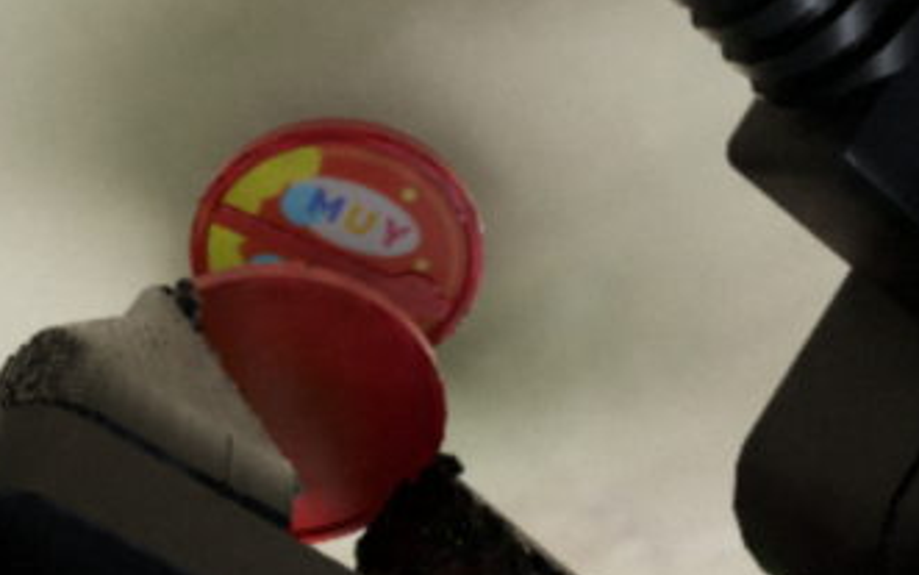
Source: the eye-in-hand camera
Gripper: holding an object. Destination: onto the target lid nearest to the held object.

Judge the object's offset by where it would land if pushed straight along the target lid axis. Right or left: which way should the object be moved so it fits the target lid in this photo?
right
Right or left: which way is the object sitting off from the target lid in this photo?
left
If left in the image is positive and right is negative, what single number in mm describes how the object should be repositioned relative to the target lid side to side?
-7 mm
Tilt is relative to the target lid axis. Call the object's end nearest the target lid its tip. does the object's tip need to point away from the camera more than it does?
no
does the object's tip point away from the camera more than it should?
yes
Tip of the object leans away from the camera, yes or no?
Yes
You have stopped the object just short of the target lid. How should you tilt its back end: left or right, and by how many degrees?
Left, 3°
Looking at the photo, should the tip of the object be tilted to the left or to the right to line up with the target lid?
To the right.
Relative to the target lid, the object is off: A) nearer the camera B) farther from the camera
B
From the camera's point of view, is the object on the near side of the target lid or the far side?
The far side.
